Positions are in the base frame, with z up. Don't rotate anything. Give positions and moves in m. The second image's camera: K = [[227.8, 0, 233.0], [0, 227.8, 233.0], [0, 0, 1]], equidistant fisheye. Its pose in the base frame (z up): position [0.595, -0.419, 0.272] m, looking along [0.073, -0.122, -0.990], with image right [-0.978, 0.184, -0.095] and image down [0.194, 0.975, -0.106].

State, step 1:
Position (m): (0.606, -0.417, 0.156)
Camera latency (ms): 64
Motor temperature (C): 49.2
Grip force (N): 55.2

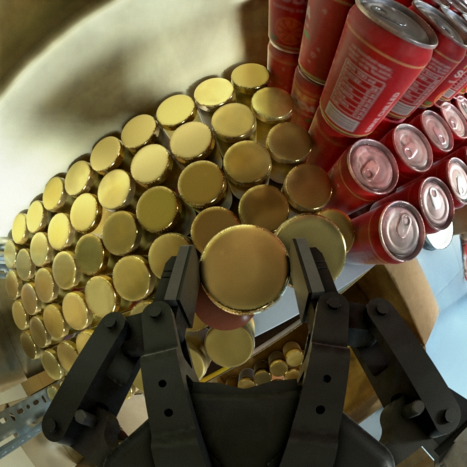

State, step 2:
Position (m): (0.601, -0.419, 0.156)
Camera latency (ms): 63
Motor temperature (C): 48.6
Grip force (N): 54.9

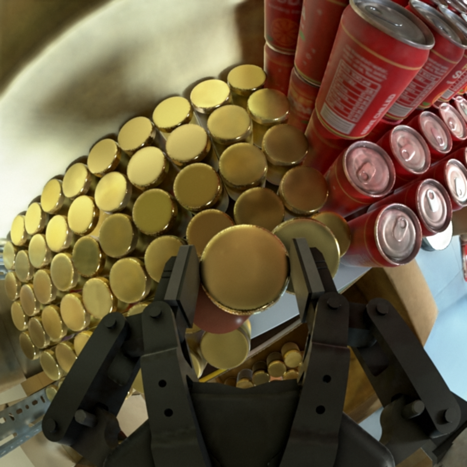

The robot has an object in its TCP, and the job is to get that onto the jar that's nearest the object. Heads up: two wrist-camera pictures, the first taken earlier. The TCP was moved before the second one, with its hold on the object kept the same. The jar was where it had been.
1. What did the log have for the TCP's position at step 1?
(0.606, -0.417, 0.156)
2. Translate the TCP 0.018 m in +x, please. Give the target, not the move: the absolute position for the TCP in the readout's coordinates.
(0.619, -0.419, 0.156)
